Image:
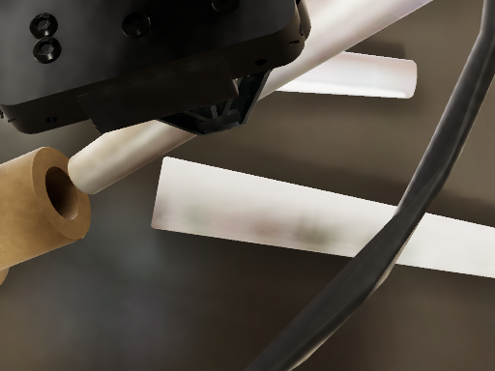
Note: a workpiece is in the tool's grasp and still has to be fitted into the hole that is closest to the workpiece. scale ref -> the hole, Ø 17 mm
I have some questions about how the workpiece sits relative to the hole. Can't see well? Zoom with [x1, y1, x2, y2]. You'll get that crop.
[20, 50, 260, 290]
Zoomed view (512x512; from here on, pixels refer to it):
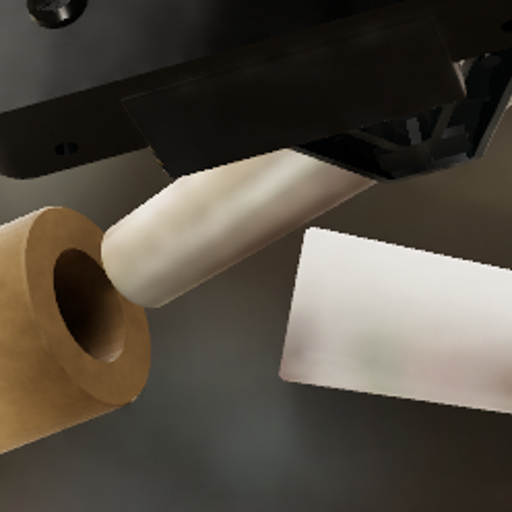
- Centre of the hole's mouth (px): (89, 305)
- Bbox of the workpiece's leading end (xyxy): [97, 227, 166, 311]
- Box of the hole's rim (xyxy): [53, 248, 125, 362]
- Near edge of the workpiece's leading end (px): (106, 280)
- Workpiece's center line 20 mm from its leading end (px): (232, 205)
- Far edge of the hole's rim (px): (117, 293)
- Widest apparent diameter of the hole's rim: 121 px
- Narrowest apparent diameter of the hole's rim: 60 px
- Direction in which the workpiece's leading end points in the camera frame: [-0.75, 0.44, 0.49]
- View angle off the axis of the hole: 60°
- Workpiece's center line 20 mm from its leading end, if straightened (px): (250, 221)
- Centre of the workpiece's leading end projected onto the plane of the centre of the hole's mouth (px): (94, 284)
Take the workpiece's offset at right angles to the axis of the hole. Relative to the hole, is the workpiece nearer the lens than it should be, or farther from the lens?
Farther
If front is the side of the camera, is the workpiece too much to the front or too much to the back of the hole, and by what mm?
Too much to the back, 3.5 mm.
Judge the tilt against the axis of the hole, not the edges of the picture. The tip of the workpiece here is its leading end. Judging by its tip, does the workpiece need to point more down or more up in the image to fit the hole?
up
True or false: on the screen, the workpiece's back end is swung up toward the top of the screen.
True
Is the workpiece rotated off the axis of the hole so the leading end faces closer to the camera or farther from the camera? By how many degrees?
7° farther
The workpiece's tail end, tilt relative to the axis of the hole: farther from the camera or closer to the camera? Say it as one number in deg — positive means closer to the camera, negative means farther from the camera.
+7
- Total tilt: 11°
